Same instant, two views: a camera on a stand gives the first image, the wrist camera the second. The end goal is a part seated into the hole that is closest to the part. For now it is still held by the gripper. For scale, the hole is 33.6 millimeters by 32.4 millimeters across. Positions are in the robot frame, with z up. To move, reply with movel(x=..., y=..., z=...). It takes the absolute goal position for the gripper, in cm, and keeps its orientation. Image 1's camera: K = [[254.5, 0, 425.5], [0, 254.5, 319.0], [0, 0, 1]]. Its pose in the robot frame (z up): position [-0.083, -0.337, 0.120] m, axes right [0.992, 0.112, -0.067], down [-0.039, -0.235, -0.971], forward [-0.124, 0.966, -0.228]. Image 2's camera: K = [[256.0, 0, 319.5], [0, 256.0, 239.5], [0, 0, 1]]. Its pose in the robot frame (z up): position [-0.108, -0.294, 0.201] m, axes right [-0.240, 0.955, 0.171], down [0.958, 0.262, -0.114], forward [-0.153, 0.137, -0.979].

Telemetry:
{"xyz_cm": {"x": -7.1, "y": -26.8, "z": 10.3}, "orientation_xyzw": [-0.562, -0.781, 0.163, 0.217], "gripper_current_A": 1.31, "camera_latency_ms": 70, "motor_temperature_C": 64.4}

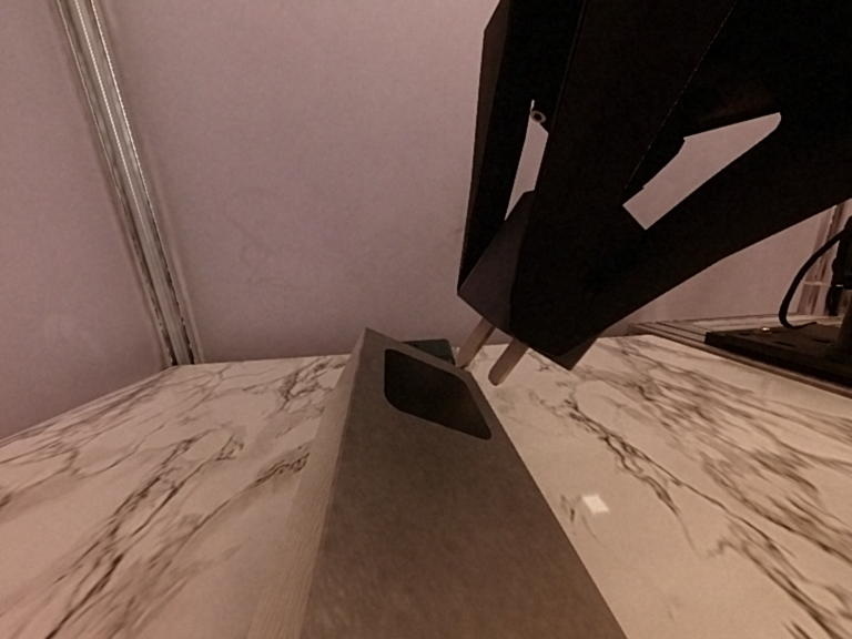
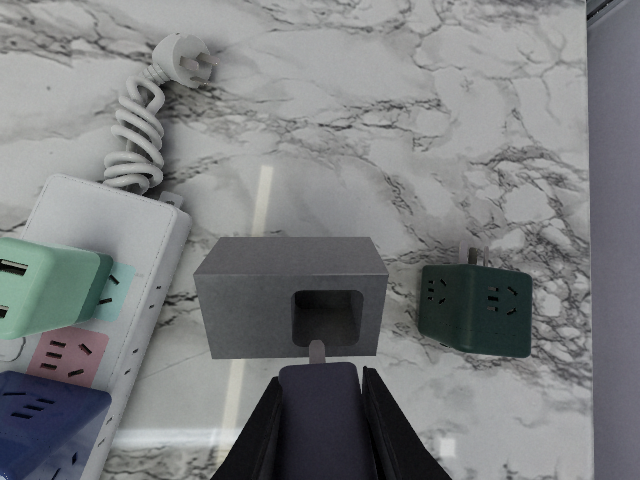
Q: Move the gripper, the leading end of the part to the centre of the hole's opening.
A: movel(x=-8.4, y=-26.6, z=9.7)
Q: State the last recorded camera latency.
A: 70 ms
